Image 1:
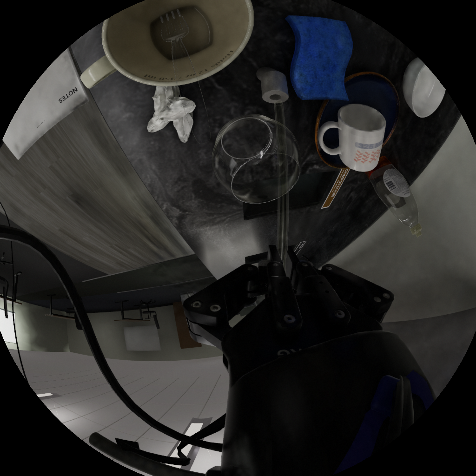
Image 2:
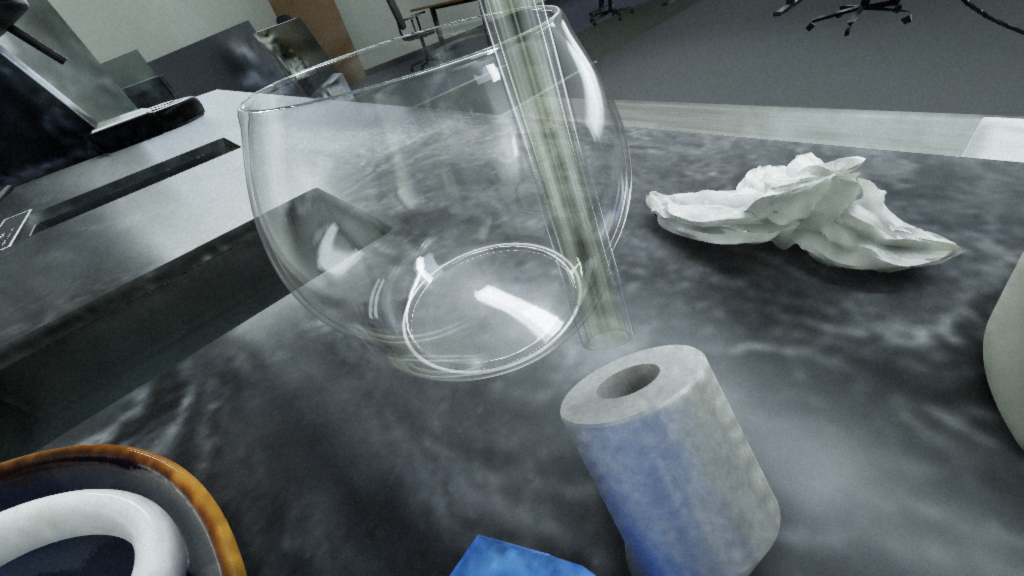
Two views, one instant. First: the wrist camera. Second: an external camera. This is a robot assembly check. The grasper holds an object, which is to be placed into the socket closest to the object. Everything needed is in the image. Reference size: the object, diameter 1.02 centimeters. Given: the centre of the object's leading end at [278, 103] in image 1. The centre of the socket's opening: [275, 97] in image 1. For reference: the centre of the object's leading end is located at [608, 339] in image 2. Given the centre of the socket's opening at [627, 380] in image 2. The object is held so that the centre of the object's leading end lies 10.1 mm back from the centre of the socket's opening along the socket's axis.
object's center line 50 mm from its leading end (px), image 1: [281, 138]
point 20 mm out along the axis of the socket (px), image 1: [276, 111]
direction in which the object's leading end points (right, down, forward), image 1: [0.03, -1.00, -0.02]
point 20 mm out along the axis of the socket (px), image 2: [583, 292]
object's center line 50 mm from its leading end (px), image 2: [530, 71]
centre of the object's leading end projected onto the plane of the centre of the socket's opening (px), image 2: [631, 386]
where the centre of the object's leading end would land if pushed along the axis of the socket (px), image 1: [277, 96]
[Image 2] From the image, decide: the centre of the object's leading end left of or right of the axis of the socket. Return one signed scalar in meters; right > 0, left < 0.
0.000
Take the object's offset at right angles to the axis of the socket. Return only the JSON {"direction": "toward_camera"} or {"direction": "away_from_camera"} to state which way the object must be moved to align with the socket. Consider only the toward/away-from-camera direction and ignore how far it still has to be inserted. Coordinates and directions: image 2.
{"direction": "away_from_camera"}
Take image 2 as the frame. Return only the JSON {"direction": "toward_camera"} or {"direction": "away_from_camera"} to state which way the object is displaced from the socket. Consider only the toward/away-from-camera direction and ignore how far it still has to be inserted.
{"direction": "toward_camera"}
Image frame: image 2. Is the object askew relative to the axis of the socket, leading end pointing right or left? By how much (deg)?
left, 10°
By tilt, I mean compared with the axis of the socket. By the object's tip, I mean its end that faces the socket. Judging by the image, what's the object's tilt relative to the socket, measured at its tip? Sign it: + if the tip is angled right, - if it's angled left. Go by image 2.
-10°
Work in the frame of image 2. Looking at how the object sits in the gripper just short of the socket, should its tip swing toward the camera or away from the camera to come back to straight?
Its tip should swing 7° toward the camera.
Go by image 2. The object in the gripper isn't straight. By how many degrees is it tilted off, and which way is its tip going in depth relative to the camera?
7°, tip away from the camera
